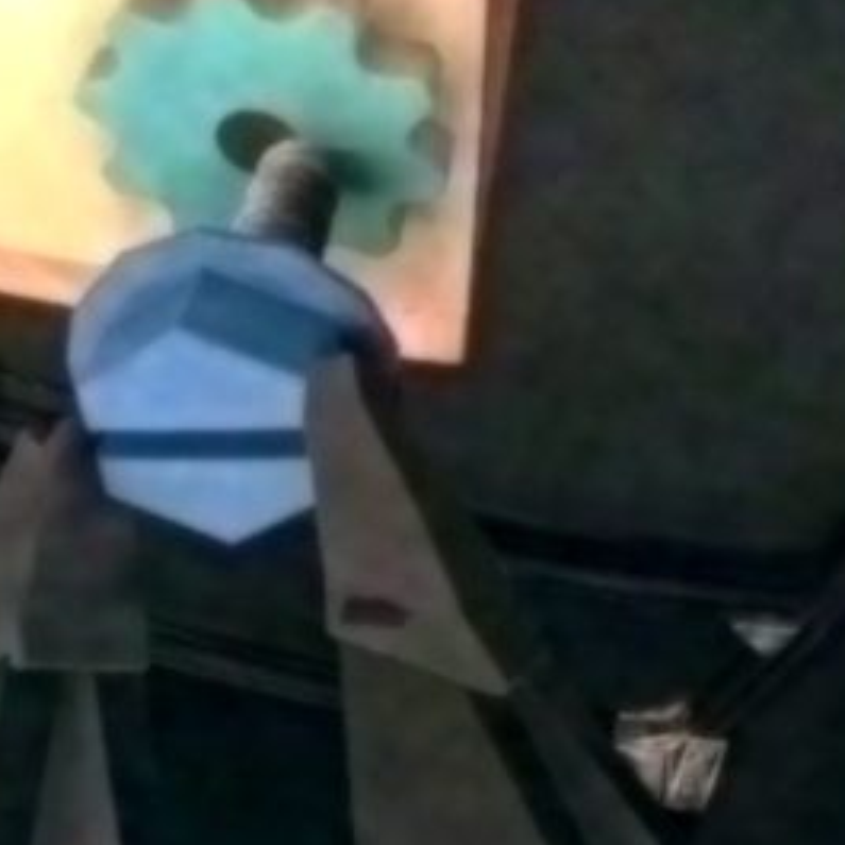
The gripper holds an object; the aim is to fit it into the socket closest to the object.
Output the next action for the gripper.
Tilt the object's back end 16.5 deg away from the camera, pivoting on its leading end. Move the object 6.4 mm left. Then guide it straight in.
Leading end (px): (297, 171)
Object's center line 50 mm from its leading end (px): (220, 390)
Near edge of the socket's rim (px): (267, 113)
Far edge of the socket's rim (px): (248, 173)
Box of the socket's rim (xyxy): [215, 110, 300, 176]
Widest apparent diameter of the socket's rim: 87 px
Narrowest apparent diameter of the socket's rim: 61 px
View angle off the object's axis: 28.5 deg
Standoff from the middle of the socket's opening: 2.5 mm
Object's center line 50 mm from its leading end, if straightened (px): (193, 473)
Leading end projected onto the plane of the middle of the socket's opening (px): (301, 159)
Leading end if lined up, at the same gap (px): (253, 156)
